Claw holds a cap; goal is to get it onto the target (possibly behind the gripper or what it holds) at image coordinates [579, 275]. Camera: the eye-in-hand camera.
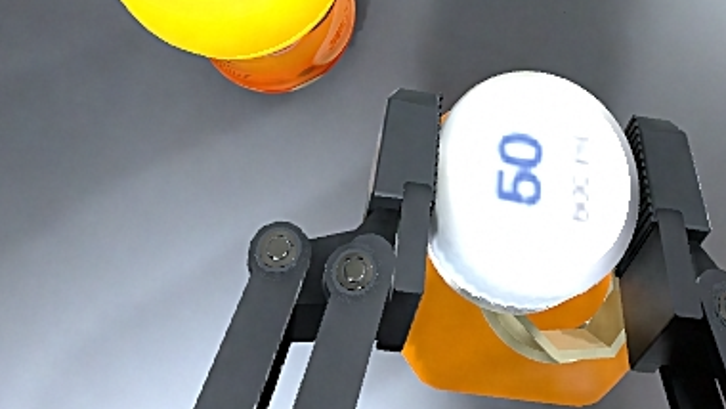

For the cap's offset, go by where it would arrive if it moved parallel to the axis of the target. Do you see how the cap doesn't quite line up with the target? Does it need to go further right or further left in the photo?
It needs to go further right.
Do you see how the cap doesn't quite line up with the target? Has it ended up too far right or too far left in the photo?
It's ended up too far left.
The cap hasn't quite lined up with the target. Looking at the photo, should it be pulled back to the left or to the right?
It should be pulled back to the right.
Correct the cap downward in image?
Yes
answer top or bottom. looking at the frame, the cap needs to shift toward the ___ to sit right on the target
bottom
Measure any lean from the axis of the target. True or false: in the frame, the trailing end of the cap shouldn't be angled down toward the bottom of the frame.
False
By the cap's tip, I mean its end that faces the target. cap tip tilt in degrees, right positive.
-3
